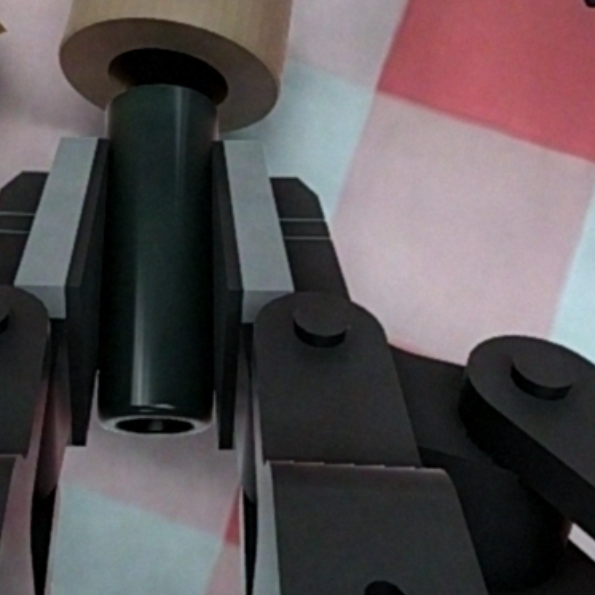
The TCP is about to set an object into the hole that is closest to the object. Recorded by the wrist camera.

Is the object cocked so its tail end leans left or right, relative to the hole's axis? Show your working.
Leading end at (161,113)
30 mm back along its center line: (157,314)
If it were straight, that would be at (120,315)
The difference has a component of 35.9 px right
At about 7.8 px/mm, that's 35.9 / 7.8 = 4.6 mm
Its tail end leans asin(4.6 / 30) = 9° that way, so its leading end points left
Answer: right

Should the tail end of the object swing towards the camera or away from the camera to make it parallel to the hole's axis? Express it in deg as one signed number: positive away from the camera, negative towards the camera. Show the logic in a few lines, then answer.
If it were straight, the object would be seen about 63° from end-on
It's seen about 58° from end-on
Its tail end leans 63 - 58 = 5° towards the camera, so its leading end points away from the camera
Answer: 5

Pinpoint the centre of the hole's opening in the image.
(167,82)

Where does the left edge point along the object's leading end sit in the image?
(105,109)

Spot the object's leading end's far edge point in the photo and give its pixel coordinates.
(156,140)

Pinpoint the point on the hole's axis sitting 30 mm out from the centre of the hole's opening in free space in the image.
(127,277)

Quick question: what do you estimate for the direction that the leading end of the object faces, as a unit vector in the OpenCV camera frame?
[0.02, -0.88, 0.48]

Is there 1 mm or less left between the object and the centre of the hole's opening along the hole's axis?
no

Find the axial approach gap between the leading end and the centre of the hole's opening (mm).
5.1 mm

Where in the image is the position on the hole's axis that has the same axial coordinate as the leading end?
(161,112)

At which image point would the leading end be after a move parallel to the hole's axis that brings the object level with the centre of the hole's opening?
(168,83)

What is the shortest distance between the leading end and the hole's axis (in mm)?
0.2 mm
